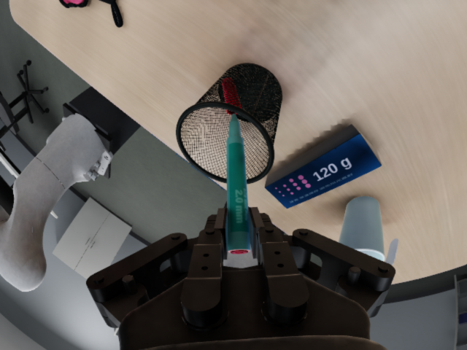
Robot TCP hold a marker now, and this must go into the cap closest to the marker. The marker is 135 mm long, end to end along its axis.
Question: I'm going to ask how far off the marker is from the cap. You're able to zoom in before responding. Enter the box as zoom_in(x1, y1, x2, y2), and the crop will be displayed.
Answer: zoom_in(170, 60, 270, 160)
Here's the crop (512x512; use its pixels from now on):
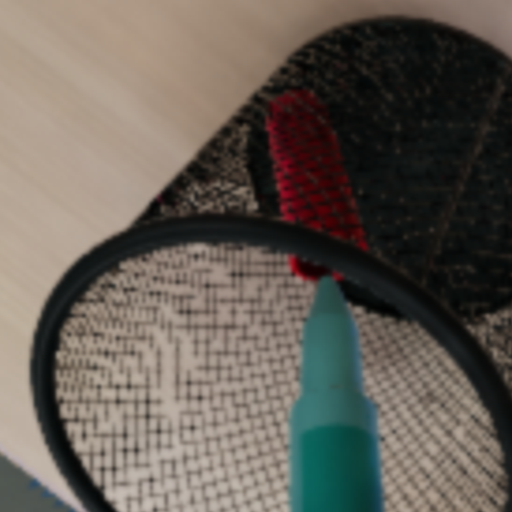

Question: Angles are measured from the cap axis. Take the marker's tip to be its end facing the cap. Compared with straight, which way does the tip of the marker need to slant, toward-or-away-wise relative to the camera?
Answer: Toward the camera

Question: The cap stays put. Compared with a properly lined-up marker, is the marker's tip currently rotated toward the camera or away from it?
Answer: The tip is rotated 13° away from the camera.

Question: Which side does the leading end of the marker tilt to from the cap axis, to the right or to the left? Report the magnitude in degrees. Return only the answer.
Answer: 7° right

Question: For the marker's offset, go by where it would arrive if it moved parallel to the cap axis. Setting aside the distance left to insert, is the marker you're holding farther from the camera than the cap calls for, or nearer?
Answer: Nearer

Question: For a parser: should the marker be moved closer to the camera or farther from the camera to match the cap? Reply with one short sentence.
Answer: It should be moved farther from the camera.

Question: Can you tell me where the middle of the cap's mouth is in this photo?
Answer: (329, 259)

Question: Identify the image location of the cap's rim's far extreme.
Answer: (333, 277)

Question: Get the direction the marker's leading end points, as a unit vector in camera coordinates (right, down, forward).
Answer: [-0.03, -0.86, 0.50]

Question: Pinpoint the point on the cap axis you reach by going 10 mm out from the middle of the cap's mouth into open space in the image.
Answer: (338, 298)

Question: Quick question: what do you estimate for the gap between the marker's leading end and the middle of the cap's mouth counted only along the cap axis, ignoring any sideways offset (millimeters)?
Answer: 7.8

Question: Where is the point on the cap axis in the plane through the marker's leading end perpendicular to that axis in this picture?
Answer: (336, 289)

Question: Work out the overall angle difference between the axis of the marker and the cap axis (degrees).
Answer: 14
